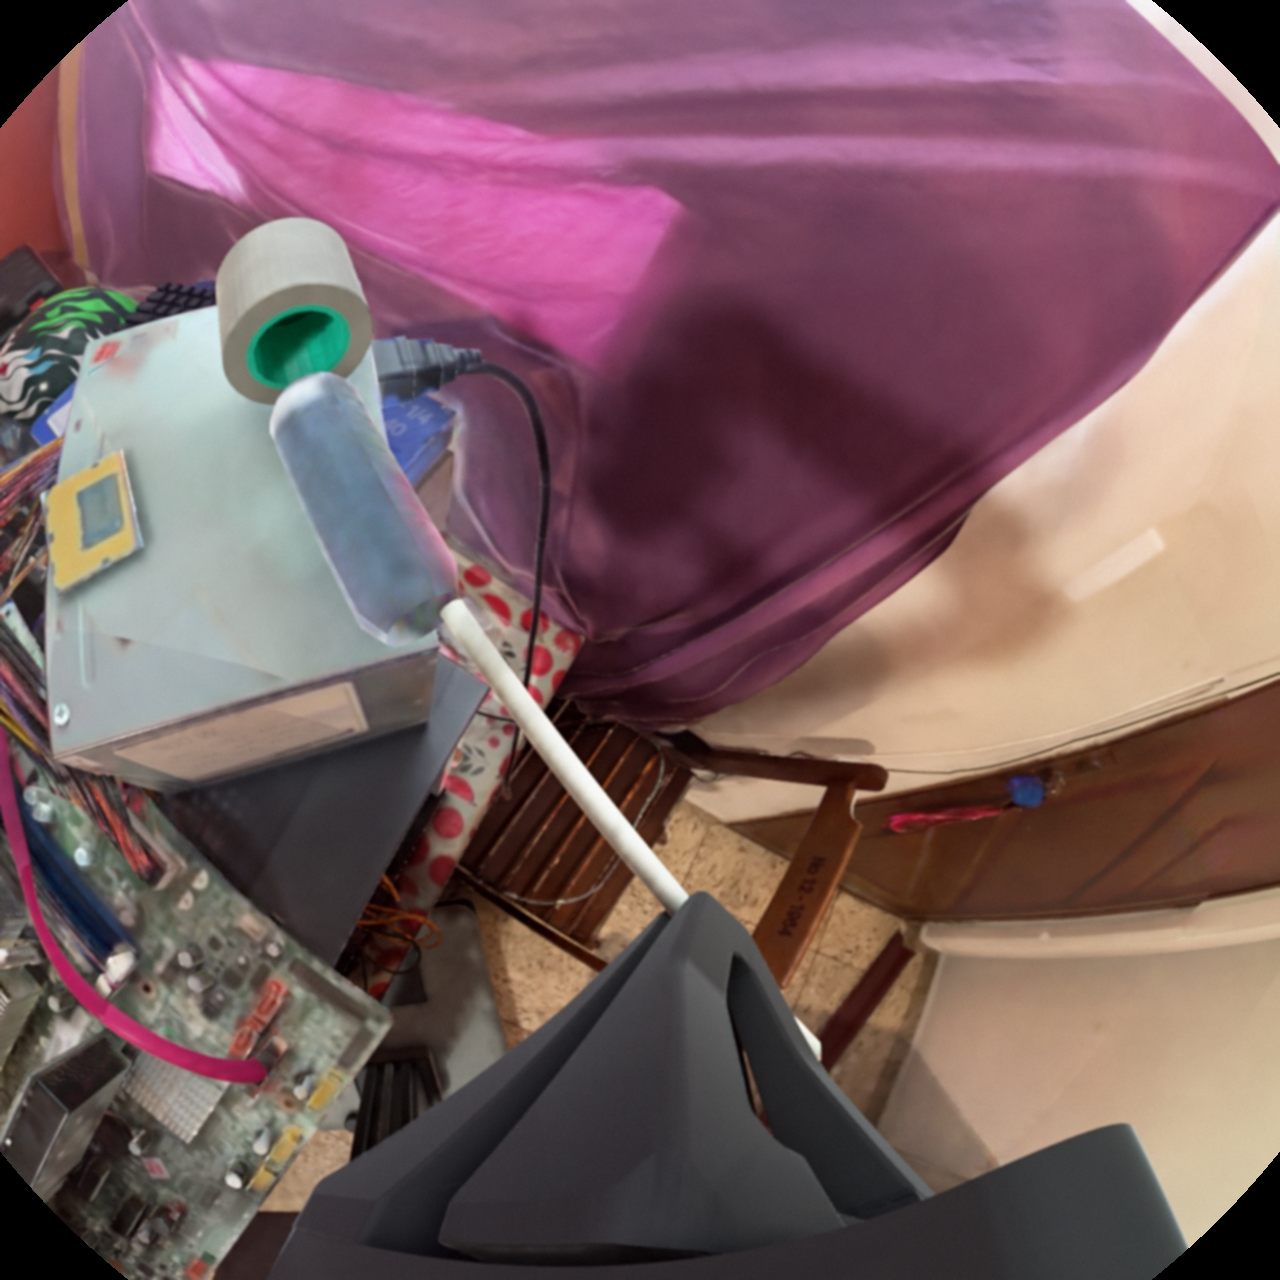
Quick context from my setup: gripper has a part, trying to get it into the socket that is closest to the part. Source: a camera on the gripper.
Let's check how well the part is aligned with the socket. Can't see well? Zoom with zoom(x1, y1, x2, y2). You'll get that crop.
zoom(10, 240, 550, 780)
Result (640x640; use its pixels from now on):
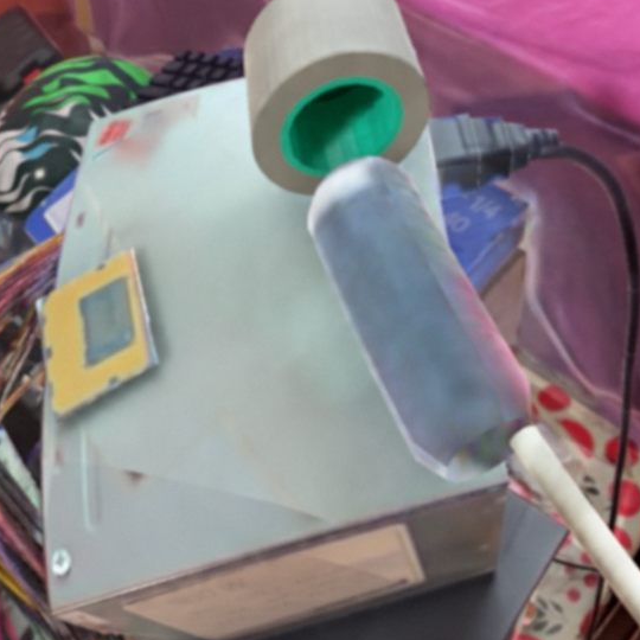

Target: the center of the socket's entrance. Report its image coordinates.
(342, 128)

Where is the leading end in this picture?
(353, 190)

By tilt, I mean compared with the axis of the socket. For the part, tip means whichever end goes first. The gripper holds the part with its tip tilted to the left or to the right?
The tip is tilted to the left.

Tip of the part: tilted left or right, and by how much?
Left by 8°

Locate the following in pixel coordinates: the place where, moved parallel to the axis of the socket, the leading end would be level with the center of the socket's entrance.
(342, 146)

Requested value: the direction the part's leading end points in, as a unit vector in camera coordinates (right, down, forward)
[-0.59, -0.80, 0.11]

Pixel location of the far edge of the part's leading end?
(362, 220)

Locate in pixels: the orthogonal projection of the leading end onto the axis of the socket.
(353, 172)

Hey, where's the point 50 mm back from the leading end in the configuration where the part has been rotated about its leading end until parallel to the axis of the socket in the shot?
(421, 402)

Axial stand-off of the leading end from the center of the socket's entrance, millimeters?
13.9 mm

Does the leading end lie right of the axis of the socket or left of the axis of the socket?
Left

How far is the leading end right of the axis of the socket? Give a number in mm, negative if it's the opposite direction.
-0.9

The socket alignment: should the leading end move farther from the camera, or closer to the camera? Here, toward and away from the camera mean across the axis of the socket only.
Closer

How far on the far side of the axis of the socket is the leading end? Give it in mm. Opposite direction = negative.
4.9
